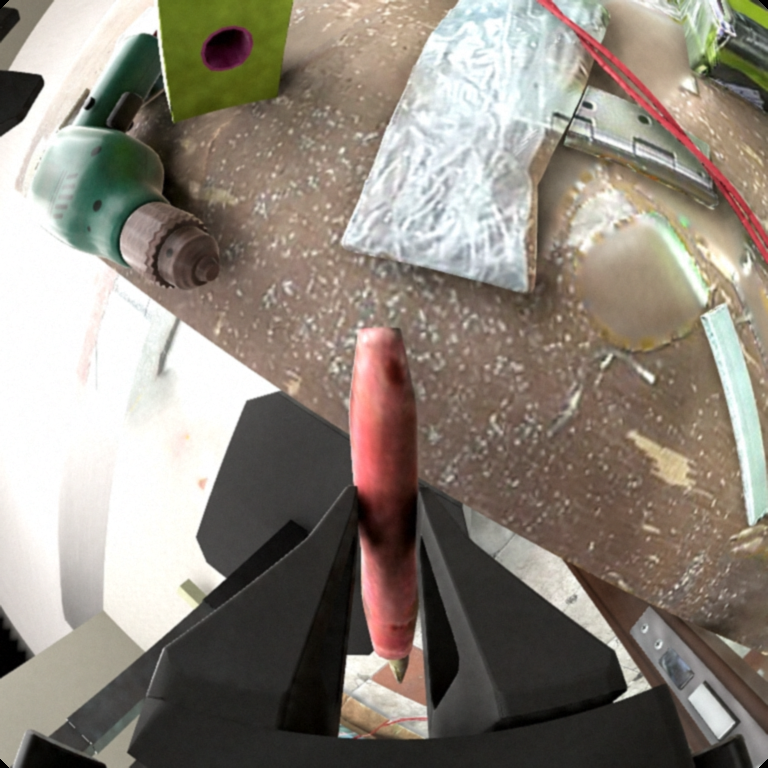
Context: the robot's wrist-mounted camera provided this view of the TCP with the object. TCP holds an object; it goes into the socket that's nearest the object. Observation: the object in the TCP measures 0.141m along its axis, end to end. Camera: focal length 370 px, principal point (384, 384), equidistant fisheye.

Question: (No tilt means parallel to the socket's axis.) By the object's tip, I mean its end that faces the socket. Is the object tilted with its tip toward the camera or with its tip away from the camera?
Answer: It's tilted 3° with its tip toward the camera.
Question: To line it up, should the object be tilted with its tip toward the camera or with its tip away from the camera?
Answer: Tilt it 3° with its tip away from the camera.
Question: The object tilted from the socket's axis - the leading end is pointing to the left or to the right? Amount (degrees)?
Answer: 24° right
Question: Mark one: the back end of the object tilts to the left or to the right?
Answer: left
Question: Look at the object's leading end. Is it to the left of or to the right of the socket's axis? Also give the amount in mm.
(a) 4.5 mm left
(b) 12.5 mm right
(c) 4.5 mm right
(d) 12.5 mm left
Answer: c
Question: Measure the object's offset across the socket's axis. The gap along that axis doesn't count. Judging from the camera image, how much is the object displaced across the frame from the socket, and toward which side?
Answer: 4.5 mm toward the right
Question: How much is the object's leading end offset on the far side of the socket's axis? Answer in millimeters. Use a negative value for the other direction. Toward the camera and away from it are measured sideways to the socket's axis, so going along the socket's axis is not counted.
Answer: +5.0
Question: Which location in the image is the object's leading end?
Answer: (379, 329)
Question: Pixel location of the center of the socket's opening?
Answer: (227, 49)
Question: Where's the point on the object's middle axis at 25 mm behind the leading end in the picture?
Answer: (381, 415)
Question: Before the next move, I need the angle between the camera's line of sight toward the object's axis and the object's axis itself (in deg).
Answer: 84
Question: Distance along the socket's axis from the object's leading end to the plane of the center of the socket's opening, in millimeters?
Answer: 145.0 mm
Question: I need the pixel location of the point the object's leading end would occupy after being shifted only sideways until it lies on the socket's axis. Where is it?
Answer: (363, 334)
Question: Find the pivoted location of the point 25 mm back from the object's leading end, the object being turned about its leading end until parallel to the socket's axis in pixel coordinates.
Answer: (416, 407)
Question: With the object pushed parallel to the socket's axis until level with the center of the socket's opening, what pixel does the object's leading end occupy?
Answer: (240, 52)
